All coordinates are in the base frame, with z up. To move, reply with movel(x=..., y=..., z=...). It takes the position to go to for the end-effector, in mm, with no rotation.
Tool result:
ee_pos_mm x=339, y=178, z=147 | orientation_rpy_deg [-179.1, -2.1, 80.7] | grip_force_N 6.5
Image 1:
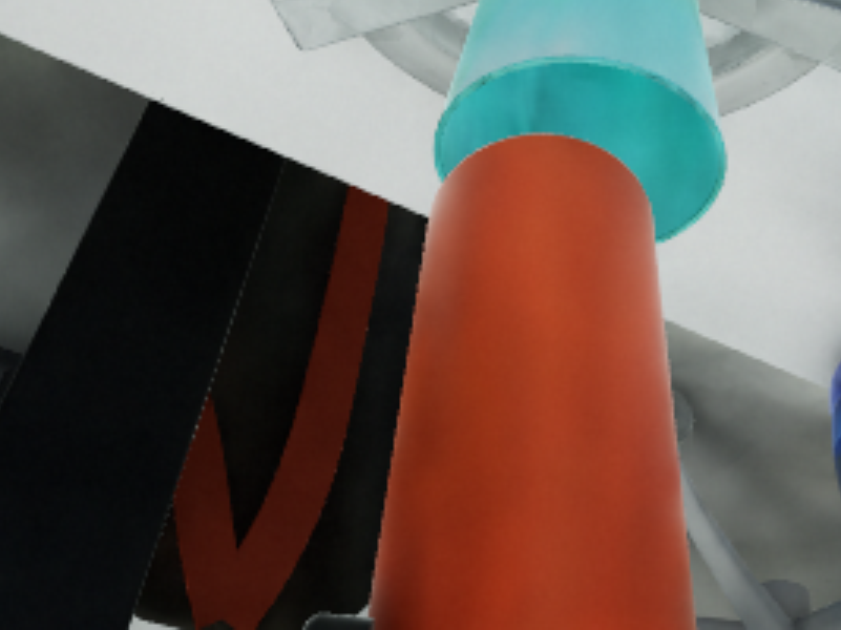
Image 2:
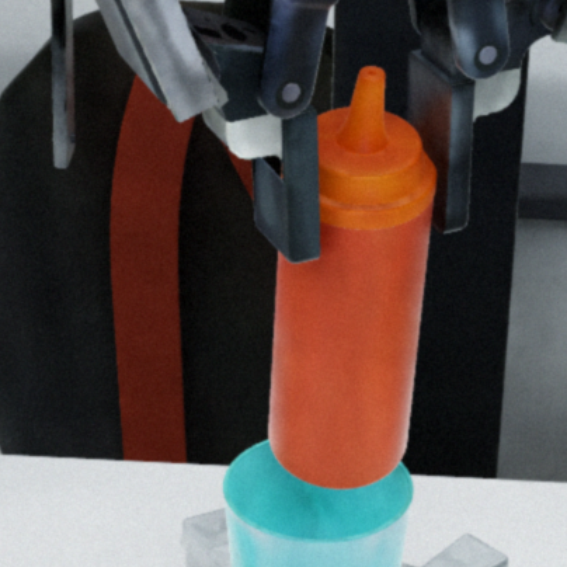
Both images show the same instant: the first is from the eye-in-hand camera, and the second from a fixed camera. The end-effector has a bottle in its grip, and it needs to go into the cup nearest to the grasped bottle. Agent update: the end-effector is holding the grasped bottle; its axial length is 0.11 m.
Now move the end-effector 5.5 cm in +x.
movel(x=394, y=178, z=147)
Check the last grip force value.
6.5 N
